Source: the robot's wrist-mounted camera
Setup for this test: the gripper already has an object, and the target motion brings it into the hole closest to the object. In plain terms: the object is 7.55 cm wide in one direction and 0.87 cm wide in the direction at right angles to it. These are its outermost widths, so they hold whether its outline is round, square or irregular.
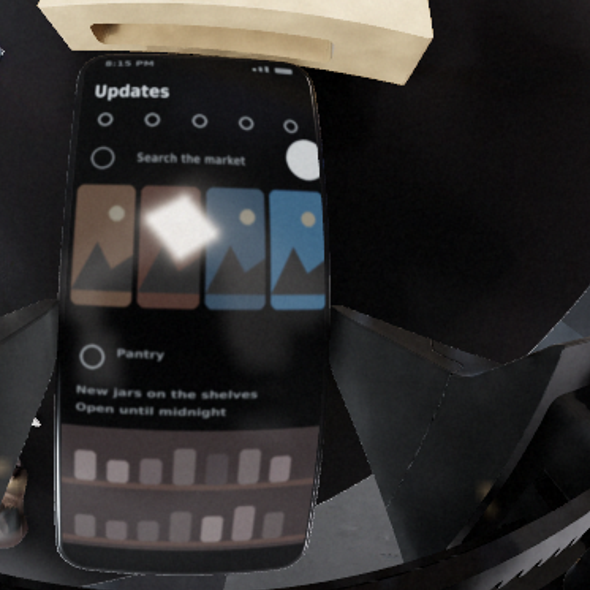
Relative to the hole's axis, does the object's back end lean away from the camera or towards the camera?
towards

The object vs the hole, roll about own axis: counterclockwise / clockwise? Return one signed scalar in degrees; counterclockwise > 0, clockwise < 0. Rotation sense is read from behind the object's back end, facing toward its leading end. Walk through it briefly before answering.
Across its leading end, its midline runs from (94, 59) to (296, 67)
Matched to the hole, that would run from (99, 70) to (299, 55)
So it's rolled about 12° clockwise
Answer: -12

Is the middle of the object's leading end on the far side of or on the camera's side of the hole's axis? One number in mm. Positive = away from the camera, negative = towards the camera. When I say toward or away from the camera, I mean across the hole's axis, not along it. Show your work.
Leading end at (197, 59), hole at (207, 37)
Gap along the axis ≈ 6.2 mm
Pushed straight in, it lands at (200, 44)
Its miss has a component of 8.1 px away from the camera
Scale that way ≈ 1.66 px/mm
Offset = 8.1 / 1.66 = 4.9 mm
Answer: 4.9

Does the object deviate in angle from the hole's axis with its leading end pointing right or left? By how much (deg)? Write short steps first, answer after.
Leading end at (197, 59)
50 mm back along its center line: (198, 209)
If it were straight, that would be at (167, 208)
The difference has a component of 30.8 px right
At about 3.51 px/mm, that's 30.8 / 3.51 = 8.8 mm
Its back end leans asin(8.8 / 50) = 10° that way, so its leading end points left
Answer: left, 10°
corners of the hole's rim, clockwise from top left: (86, 23), (336, 41), (330, 63), (100, 44)
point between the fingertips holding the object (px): (190, 324)
